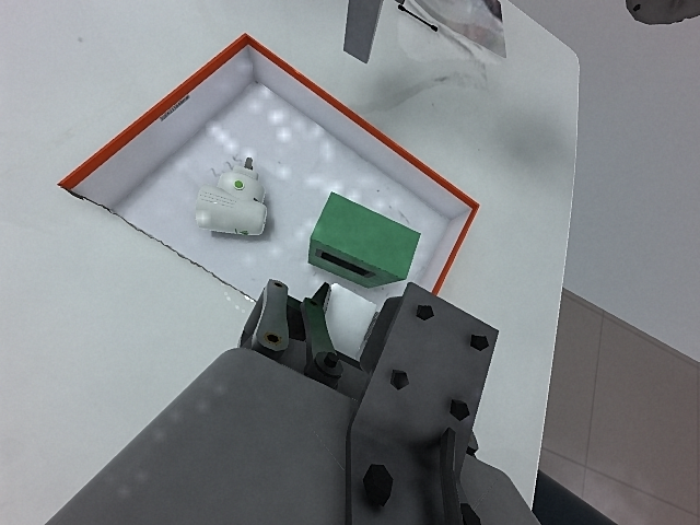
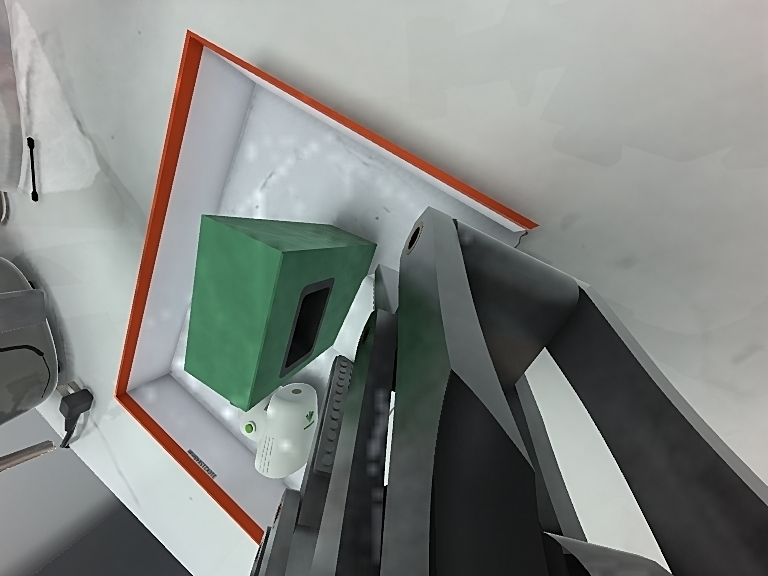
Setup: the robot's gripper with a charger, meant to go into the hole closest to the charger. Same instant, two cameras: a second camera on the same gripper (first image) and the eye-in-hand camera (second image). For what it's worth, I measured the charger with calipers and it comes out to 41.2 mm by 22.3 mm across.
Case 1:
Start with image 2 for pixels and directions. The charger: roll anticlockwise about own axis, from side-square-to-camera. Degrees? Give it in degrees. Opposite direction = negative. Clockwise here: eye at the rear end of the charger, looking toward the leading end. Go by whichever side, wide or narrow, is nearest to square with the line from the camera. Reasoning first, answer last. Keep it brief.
Across its leading end, its midline runs from (341,341) to (373,272)
Square to the camera, that would run from (334,344) to (378,274)
So it's rolled about 26° anticlockwise
So: +26
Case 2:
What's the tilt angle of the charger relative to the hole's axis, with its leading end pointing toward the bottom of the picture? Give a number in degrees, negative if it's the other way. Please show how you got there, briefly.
Leading end at (357,308)
10 mm back along its center line: (373,319)
If it were straight, that would be at (374,317)
The difference has a component of 2.0 px toward the bottom of the picture
At about 2.05 px/mm, that's 2.0 / 2.05 = 1.0 mm
Its rear end leans asin(1.0 / 10) = 6° that way, so its leading end points toward the top of the picture
So: -6
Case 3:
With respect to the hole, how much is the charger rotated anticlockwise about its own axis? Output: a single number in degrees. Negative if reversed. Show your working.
Across its leading end, its midline runs from (341,341) to (373,272)
Matched to the hole, that would run from (342,340) to (373,272)
So it's rolled about 1° clockwise
So: -1
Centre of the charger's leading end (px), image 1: (354,295)
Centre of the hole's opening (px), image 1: (344,264)
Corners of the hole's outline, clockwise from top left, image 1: (322,251), (370,272), (363,275), (320,257)
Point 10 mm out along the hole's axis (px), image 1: (339,275)
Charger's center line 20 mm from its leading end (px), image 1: (343,316)
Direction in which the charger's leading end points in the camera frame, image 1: [0.44, -0.85, 0.29]
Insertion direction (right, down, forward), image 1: [0.36, -0.90, 0.25]
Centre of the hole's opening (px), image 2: (308,326)
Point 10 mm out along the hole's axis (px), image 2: (324,335)
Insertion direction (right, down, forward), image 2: [-0.89, -0.40, 0.23]
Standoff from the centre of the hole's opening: 19.8 mm
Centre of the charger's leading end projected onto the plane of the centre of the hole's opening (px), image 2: (324,292)
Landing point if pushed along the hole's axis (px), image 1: (362,274)
